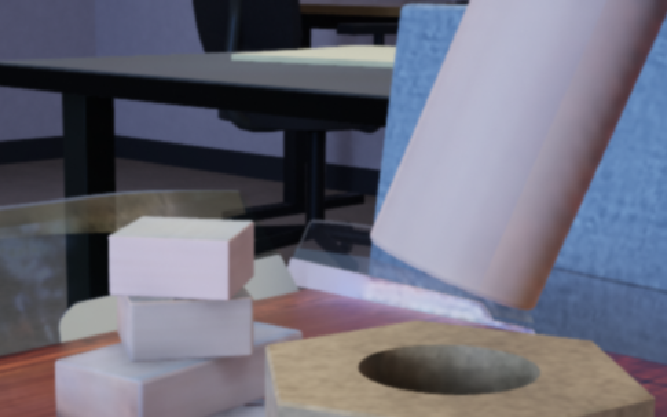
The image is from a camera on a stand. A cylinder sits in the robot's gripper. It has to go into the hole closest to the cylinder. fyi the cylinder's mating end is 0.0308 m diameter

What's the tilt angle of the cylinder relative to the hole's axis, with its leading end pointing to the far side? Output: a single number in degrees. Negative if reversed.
-4.9
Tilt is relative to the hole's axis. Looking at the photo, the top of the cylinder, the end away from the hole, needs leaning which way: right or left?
left
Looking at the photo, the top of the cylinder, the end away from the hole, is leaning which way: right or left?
right
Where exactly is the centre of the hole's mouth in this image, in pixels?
[449, 368]
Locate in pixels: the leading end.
[450, 274]
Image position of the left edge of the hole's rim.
[357, 365]
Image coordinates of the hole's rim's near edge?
[448, 394]
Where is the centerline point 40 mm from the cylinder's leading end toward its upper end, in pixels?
[548, 52]
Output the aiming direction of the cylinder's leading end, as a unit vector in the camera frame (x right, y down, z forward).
[-0.39, 0.91, 0.14]
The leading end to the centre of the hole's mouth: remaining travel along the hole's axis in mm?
16.4 mm
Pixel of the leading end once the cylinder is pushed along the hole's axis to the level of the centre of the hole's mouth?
[447, 368]
